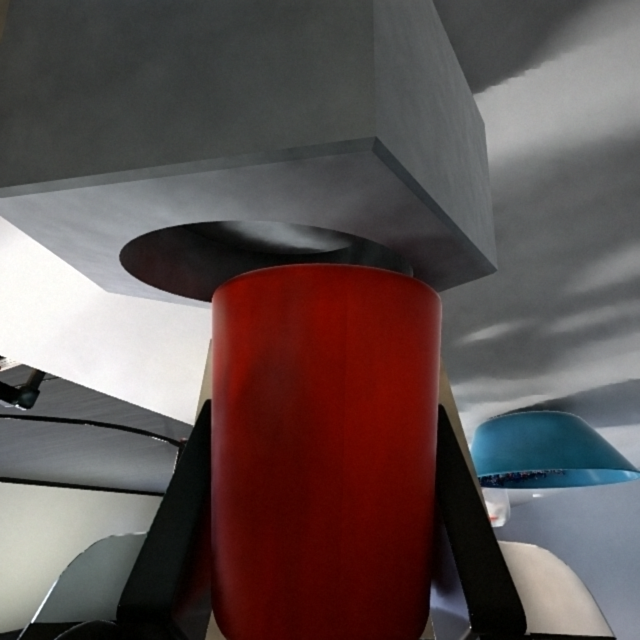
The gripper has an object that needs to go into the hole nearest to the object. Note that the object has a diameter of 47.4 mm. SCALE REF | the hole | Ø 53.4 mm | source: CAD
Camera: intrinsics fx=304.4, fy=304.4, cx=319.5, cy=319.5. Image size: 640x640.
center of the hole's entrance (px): (275, 284)
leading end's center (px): (326, 304)
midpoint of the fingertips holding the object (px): (323, 422)
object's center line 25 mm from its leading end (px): (323, 423)
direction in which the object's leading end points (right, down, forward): [0.02, -0.97, 0.23]
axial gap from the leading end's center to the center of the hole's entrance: 2.8 mm
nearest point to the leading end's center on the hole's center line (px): (275, 297)
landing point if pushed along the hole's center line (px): (326, 292)

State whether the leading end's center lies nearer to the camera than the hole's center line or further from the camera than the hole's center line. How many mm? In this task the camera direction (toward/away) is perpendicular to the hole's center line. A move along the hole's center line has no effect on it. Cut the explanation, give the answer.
5.4 mm further

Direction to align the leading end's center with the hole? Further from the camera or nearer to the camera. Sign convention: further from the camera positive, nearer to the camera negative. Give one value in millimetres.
-5.4

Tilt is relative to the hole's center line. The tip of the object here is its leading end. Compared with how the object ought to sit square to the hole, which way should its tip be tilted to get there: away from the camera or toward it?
Toward it

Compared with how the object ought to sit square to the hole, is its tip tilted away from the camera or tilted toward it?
Away from the camera

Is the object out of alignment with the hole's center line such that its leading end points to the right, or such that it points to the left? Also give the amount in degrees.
1° right
